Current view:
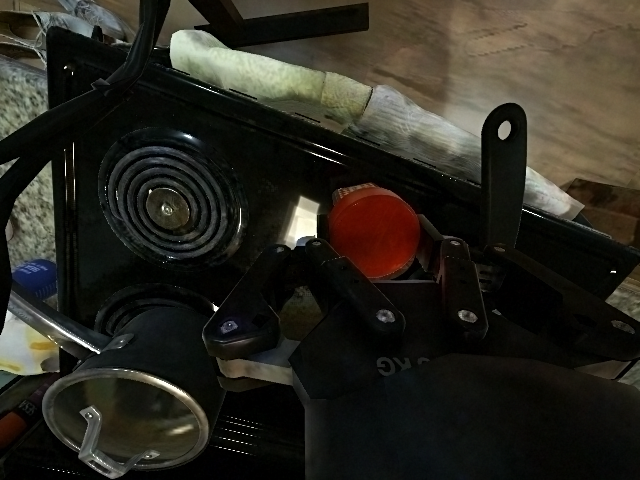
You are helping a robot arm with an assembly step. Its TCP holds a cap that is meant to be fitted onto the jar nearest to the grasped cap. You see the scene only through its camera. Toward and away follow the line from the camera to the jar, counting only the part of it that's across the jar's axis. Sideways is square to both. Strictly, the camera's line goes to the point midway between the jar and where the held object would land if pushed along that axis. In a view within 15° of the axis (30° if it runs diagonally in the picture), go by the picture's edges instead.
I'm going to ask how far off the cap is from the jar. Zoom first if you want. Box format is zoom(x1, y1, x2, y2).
zoom(240, 100, 460, 320)
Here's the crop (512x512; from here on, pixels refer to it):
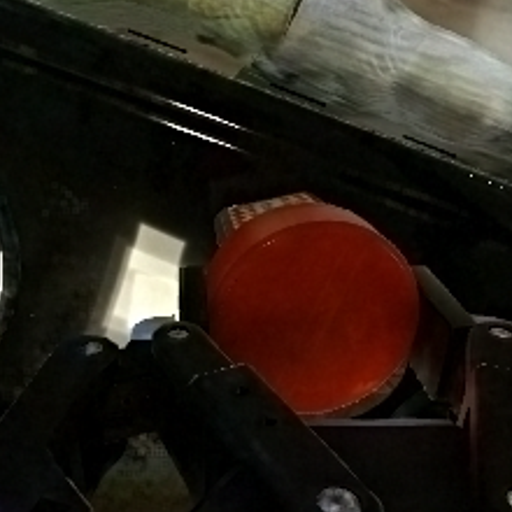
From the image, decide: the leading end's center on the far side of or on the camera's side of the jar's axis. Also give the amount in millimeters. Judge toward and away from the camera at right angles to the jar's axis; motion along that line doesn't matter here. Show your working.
Leading end at (297, 296), jar at (331, 353)
Gap along the axis ≈ 8.2 mm
Pushed straight on, it lands at (293, 288)
Its miss has a component of 75.7 px towards the camera
Scale that way ≈ 2.94 px/mm
Offset = 75.7 / 2.94 = 25.7 mm
=> Camera's side, 25.7 mm
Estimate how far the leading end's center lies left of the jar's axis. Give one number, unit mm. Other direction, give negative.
0.4
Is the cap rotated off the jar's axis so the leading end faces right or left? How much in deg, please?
0°
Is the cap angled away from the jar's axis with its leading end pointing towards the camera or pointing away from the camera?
Towards
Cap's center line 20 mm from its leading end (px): (314, 324)
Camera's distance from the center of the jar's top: 18.9 cm
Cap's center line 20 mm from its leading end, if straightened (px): (311, 320)
